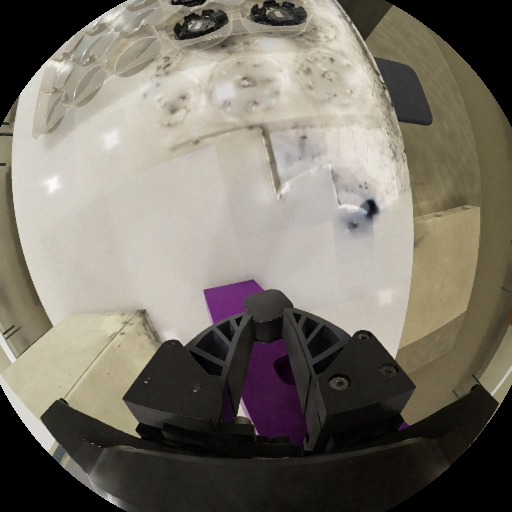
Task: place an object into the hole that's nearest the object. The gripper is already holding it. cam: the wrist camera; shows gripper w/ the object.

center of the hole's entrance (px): (295, 367)
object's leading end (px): (268, 327)
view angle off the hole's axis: 41 degrees
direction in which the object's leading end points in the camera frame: [0.07, 0.90, 0.44]
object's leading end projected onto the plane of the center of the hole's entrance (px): (270, 354)
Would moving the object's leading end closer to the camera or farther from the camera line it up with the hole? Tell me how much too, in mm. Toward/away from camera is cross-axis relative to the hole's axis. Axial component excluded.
closer, 12 mm
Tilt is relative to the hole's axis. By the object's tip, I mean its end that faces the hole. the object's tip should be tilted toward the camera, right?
yes
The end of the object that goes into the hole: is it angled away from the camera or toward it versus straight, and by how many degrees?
Away from the camera, 9°
